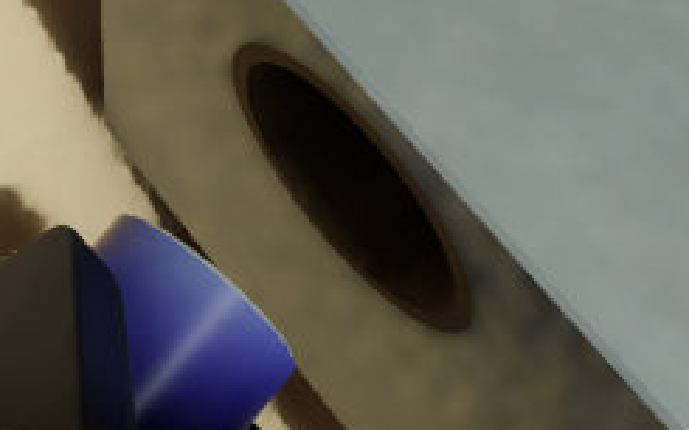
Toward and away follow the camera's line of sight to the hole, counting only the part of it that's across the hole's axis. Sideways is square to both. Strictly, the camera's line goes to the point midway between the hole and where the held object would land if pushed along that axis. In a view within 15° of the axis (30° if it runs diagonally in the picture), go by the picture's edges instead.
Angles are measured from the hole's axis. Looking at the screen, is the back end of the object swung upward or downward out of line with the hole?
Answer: downward
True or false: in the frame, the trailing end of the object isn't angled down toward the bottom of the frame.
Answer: False
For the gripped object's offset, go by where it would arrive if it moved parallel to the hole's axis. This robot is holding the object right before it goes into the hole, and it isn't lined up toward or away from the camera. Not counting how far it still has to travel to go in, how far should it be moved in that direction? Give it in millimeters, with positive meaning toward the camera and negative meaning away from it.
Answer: +6.6 mm
